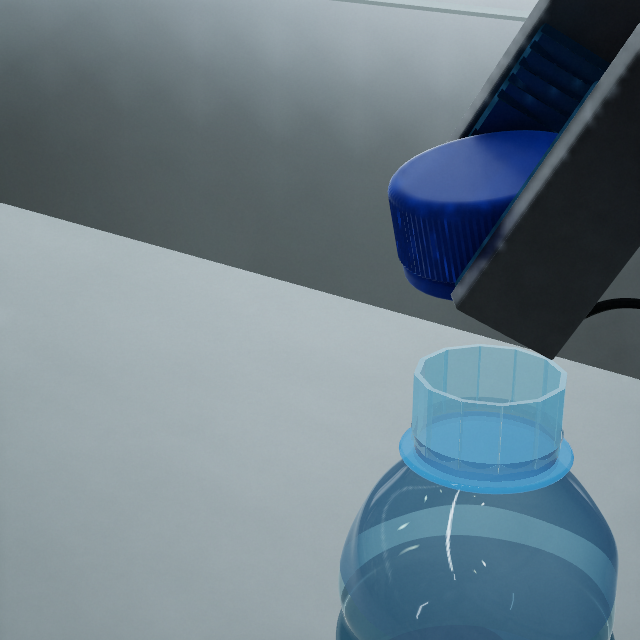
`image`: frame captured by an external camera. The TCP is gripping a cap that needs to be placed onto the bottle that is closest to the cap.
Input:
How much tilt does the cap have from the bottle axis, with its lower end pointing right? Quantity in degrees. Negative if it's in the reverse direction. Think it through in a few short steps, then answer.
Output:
Lower end at (501, 257)
20 mm back along its center line: (487, 167)
If it were straight, that would be at (507, 162)
The difference has a component of 19.3 px left
At about 5.04 px/mm, that's 19.3 / 5.04 = 3.8 mm
Its rear end leans asin(3.8 / 20) = 11° that way, so its lower end points right
Final answer: 11
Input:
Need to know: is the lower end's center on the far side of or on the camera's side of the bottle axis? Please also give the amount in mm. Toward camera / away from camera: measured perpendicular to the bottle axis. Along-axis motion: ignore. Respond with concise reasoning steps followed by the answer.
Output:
Lower end at (501, 257), bottle at (490, 373)
Gap along the axis ≈ 36.4 mm
Pushed straight on, it lands at (491, 416)
Its miss has a component of 43.4 px towards the camera
Scale that way ≈ 1.83 px/mm
Offset = 43.4 / 1.83 = 23.7 mm
Final answer: 23.7 mm to the camera's side
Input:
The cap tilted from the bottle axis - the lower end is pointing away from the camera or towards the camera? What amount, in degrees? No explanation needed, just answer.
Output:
7° away
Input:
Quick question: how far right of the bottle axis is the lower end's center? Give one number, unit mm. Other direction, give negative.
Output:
0.8
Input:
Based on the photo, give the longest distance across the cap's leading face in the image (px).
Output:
199
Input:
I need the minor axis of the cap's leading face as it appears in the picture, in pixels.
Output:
83
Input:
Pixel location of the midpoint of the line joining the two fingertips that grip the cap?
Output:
(477, 269)
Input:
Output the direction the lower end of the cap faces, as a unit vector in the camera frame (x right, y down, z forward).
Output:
[0.20, 0.88, 0.44]
